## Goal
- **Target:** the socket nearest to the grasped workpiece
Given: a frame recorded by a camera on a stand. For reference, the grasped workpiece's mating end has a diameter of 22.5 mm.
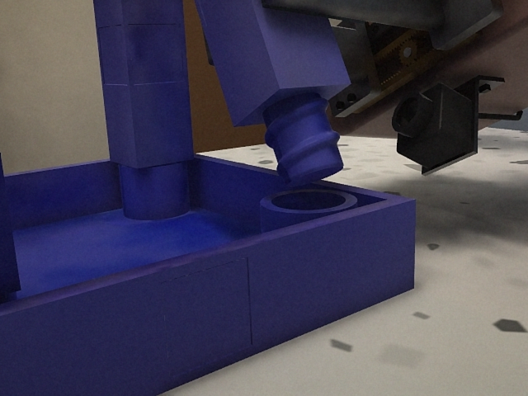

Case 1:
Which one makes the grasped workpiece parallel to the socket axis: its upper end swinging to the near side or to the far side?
Near side

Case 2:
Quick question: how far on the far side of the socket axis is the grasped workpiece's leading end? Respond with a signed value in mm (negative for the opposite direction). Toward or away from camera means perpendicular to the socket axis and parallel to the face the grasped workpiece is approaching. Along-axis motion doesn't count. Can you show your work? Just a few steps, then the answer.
Lower end at (314, 177), socket at (308, 200)
Gap along the axis ≈ 8.5 mm
Pushed straight in, it lands at (315, 201)
Its miss has a component of 1.6 px to the near side
Scale that way ≈ 0.74 px/mm
Offset = 1.6 / 0.74 = 2.2 mm
Final answer: -2.2

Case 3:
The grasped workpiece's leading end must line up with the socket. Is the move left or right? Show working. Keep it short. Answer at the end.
Lower end at (314, 177), socket at (308, 200)
Gap along the axis ≈ 8.5 mm
Pushed straight in, it lands at (315, 201)
Its miss has a component of 7.0 px right
Scale that way ≈ 3.0 px/mm
Offset = 7.0 / 3.0 = 2.3 mm
Final answer: Left

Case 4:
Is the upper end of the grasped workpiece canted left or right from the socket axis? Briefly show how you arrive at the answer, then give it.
Lower end at (314, 177)
50 mm back along its center line: (269, 40)
If it were straight, that would be at (311, 18)
The difference has a component of 43.6 px left
At about 3.07 px/mm, that's 43.6 / 3.07 = 14.2 mm
Its upper end leans asin(14.2 / 50) = 16° that way, so its lower end points right
Final answer: Left
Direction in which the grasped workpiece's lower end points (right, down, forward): [0.30, 0.94, -0.15]
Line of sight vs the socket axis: 76°
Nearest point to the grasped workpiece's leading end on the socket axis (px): (307, 175)
